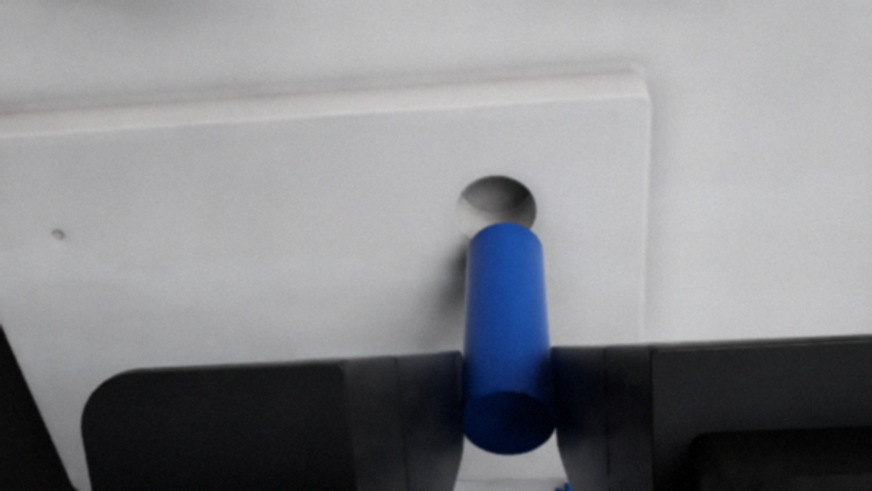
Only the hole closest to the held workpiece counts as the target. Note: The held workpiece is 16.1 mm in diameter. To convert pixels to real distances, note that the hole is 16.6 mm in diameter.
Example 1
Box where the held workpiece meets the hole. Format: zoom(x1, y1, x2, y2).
zoom(360, 130, 710, 480)
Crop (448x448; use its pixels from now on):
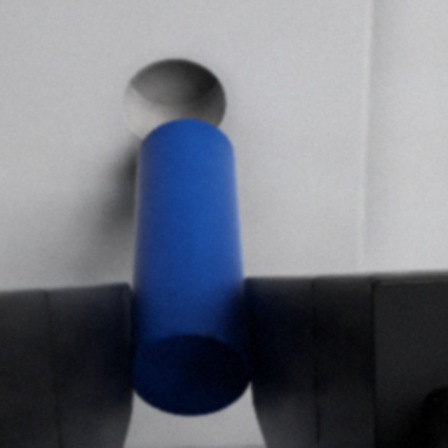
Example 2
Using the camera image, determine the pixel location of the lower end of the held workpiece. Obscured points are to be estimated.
[186, 157]
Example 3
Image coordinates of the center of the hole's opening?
[173, 105]
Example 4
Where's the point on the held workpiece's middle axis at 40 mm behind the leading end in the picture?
[188, 325]
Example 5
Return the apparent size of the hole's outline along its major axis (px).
101 px
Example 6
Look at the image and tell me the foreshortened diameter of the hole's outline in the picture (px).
88 px
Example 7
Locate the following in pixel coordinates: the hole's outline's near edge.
[172, 59]
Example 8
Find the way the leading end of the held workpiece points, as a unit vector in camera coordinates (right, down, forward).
[0.05, -0.57, 0.82]
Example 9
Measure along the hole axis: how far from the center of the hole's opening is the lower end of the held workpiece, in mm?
2.7 mm
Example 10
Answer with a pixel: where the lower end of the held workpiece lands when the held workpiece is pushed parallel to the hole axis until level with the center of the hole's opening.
[185, 149]
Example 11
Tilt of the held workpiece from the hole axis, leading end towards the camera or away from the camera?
towards
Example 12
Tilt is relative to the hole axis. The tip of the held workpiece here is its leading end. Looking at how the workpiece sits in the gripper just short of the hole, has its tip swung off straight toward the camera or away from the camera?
Its tip has swung 2° toward the camera.
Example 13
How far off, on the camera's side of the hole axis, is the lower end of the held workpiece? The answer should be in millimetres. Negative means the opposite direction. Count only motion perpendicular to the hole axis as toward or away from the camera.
-8.7
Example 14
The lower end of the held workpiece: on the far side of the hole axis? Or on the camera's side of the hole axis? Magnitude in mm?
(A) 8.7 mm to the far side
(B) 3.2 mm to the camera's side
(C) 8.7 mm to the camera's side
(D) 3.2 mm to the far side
A
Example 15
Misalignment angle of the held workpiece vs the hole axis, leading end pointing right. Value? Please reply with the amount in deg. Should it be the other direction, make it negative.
0
